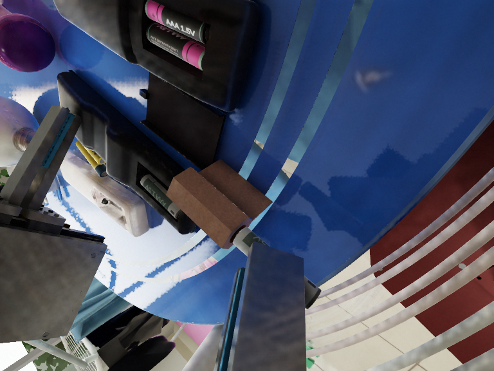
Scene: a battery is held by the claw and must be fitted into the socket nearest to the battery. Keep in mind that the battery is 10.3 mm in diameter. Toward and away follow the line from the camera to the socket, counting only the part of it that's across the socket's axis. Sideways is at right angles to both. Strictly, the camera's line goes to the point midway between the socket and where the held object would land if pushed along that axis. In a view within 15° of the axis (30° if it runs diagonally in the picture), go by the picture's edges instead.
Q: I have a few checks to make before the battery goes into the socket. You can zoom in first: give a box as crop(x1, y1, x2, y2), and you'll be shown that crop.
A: crop(170, 180, 270, 280)
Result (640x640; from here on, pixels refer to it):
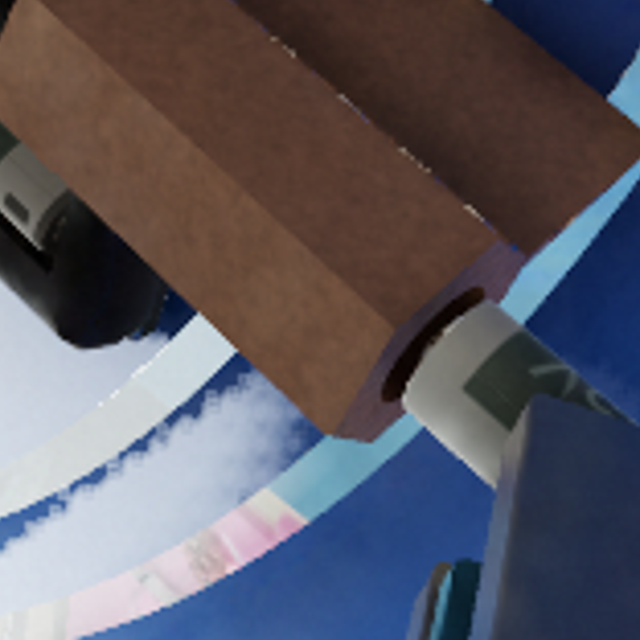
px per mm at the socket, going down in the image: 12.8
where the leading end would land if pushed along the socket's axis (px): (417, 325)
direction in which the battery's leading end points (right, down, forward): [-0.75, -0.59, 0.31]
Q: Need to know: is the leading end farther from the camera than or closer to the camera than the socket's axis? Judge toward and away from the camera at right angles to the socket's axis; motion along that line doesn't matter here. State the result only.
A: closer
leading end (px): (435, 342)
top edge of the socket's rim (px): (484, 288)
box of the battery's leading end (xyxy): [389, 289, 480, 395]
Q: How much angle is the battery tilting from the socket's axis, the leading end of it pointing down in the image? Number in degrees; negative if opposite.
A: 1
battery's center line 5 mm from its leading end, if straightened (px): (484, 386)
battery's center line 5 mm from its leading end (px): (485, 385)
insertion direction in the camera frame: [-0.73, -0.60, 0.33]
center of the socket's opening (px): (433, 344)
